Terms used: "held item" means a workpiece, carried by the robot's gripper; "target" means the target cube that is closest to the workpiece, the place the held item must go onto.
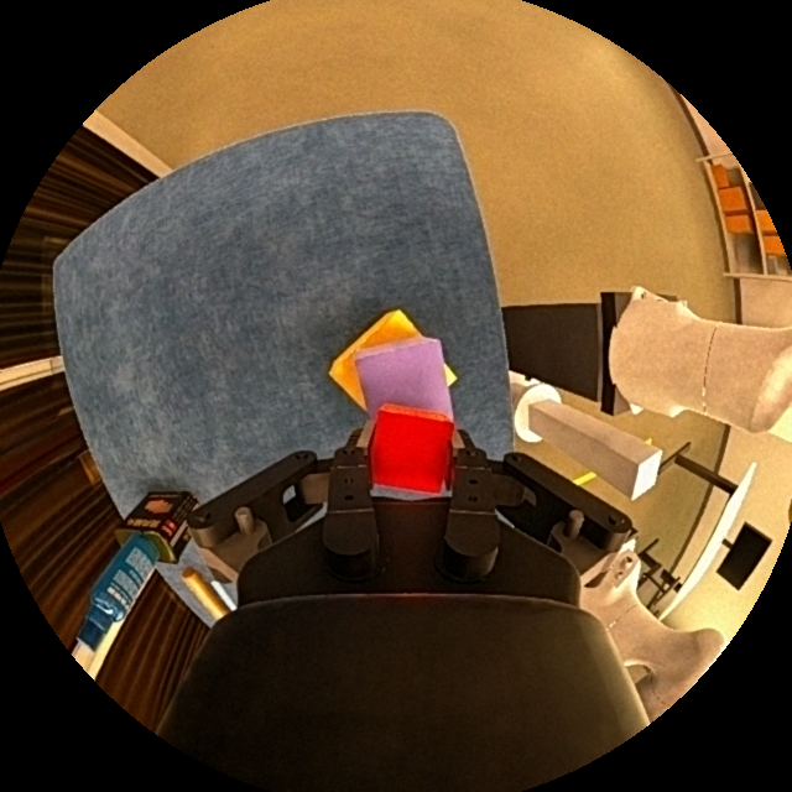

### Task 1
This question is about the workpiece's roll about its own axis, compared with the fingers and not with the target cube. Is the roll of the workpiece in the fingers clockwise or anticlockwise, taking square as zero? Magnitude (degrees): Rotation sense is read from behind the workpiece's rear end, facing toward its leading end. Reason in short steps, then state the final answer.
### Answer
Across its leading end, its midline runs from (380, 433) to (439, 443)
Square in the fingers, that would run from (379, 438) to (440, 438)
So it's rolled about 9° clockwise
Final answer: 9° clockwise

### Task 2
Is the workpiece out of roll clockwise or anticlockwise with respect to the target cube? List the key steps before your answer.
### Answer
Across its leading end, its midline runs from (380, 433) to (439, 443)
Matched to the target cube, that would run from (380, 445) to (439, 432)
So it's rolled about 22° clockwise
Final answer: clockwise

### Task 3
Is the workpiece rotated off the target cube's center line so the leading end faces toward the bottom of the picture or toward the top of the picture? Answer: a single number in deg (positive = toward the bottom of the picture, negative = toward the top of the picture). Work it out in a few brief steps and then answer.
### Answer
Leading end at (410, 438)
30 mm back along its center line: (410, 451)
If it were straight, that would be at (422, 463)
The difference has a component of 11.2 px toward the top of the picture
At about 1.89 px/mm, that's 11.2 / 1.89 = 5.9 mm
Its rear end leans asin(5.9 / 30) = 11° that way, so its leading end points toward the bottom of the picture
Final answer: +11

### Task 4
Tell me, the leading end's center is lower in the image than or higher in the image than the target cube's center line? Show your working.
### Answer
Leading end at (410, 438), target cube at (407, 391)
Gap along the axis ≈ 9.9 mm
Pushed straight on, it lands at (406, 432)
Its miss has a component of 41.1 px toward the bottom of the picture
Scale that way ≈ 1.62 px/mm
Offset = 41.1 / 1.62 = 25.4 mm
Final answer: lower

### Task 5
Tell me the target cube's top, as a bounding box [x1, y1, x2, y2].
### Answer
[353, 339, 454, 441]

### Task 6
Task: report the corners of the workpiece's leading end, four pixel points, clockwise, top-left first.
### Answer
(384, 403), (445, 414), (434, 472), (375, 462)

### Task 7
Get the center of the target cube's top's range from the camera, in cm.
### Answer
16.5 cm

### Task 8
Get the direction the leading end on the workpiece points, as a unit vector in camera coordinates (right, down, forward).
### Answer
[0.05, -0.05, 1.00]

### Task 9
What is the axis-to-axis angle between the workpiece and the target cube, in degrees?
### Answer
16
